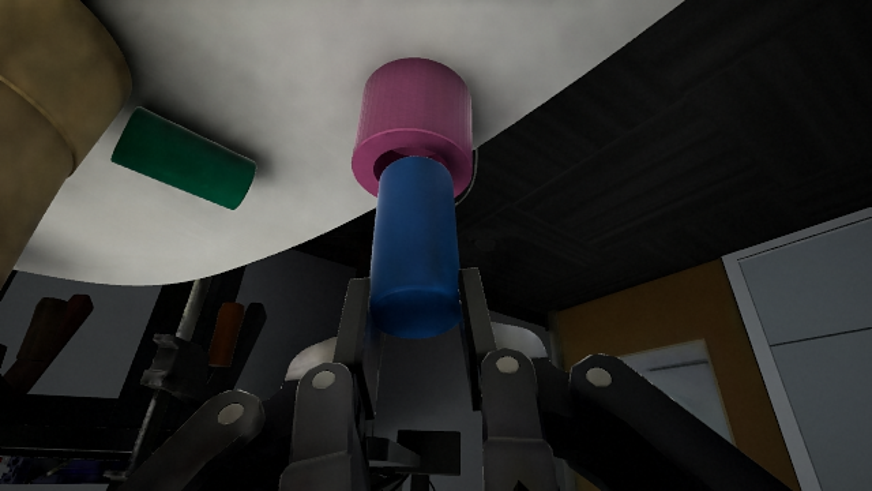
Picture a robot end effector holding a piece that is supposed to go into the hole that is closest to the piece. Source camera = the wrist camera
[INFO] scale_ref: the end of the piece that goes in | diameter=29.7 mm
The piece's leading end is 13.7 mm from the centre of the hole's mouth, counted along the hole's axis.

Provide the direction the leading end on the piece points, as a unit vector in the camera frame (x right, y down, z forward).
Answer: [-0.04, -0.75, 0.66]

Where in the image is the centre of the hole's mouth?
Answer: [412, 173]

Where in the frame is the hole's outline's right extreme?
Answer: [450, 176]

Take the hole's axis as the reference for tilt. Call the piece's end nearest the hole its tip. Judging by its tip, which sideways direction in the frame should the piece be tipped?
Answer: Right

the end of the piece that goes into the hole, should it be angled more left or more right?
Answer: right

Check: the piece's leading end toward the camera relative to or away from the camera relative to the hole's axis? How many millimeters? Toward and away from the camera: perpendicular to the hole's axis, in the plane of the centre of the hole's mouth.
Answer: Toward, 10.1 mm

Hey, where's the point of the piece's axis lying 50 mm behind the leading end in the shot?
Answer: [417, 286]

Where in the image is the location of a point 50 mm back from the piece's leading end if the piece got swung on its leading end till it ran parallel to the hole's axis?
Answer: [408, 302]

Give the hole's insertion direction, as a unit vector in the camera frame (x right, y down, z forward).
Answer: [0.03, -0.87, 0.49]

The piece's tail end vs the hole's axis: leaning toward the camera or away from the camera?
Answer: Toward

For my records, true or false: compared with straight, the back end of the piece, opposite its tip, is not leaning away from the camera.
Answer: True

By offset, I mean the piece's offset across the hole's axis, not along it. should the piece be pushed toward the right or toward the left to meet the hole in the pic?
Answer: toward the left

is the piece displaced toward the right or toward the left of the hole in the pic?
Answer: toward the right

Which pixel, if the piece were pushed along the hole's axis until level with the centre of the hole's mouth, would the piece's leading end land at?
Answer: [418, 158]

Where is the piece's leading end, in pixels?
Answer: [416, 184]
